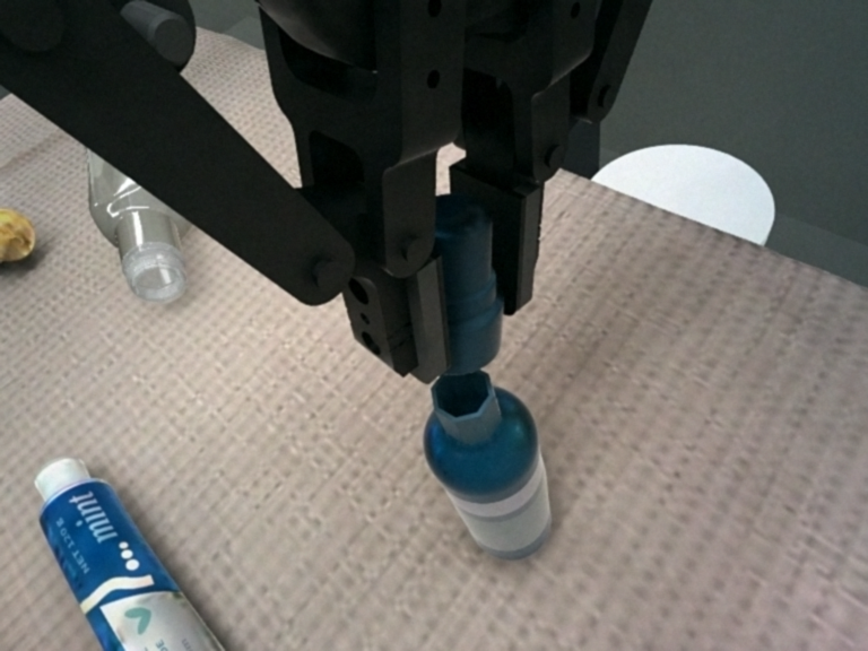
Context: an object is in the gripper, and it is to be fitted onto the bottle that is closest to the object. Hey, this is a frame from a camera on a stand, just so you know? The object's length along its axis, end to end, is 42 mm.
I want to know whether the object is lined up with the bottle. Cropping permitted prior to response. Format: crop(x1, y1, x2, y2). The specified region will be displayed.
crop(220, 100, 590, 470)
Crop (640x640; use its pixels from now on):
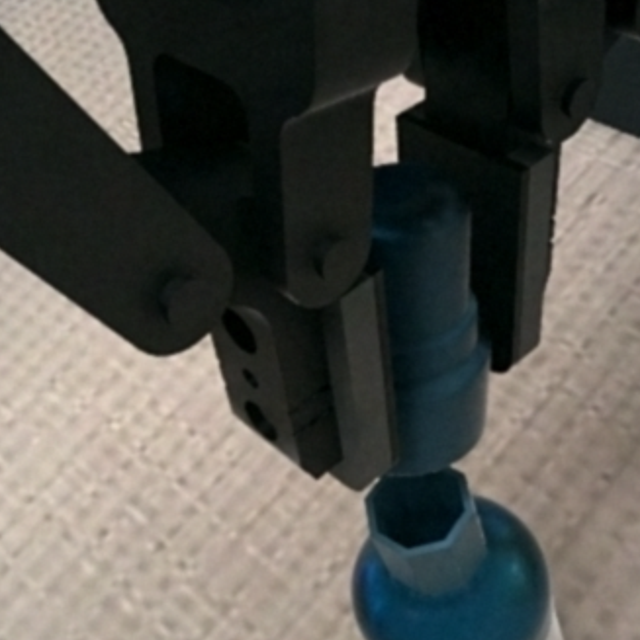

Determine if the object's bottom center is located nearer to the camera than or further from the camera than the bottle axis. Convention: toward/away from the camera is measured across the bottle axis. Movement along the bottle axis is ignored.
further

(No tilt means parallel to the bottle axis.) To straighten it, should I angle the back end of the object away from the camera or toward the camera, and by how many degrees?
Toward the camera, 7 degrees

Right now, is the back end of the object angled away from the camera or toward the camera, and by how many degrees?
Away from the camera, 7 degrees

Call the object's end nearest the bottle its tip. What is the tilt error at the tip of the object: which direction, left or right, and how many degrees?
Left, 10°

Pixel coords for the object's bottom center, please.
(406, 419)

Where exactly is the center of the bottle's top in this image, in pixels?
(418, 505)

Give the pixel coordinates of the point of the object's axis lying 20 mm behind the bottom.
(400, 325)

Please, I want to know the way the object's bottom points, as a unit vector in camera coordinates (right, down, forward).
[0.07, 0.69, 0.72]

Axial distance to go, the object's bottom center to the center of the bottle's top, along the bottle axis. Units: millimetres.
17.7 mm

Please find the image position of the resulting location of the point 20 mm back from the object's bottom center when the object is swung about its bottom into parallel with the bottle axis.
(379, 344)

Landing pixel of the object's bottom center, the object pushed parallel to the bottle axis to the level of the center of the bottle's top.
(426, 474)
